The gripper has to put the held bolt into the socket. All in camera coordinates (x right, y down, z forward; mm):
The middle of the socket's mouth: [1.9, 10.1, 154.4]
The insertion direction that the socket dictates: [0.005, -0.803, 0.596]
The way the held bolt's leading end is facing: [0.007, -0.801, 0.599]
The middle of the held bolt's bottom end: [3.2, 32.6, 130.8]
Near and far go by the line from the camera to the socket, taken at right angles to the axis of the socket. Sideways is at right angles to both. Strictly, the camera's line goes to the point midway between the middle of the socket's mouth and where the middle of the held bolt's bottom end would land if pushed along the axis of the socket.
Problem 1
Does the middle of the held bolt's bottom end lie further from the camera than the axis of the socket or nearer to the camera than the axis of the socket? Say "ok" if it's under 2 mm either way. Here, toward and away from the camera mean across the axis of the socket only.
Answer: nearer
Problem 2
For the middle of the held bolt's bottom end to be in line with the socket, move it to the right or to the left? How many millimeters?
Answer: 1.6 mm left
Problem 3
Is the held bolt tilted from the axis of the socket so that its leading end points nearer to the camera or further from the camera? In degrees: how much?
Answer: 0°
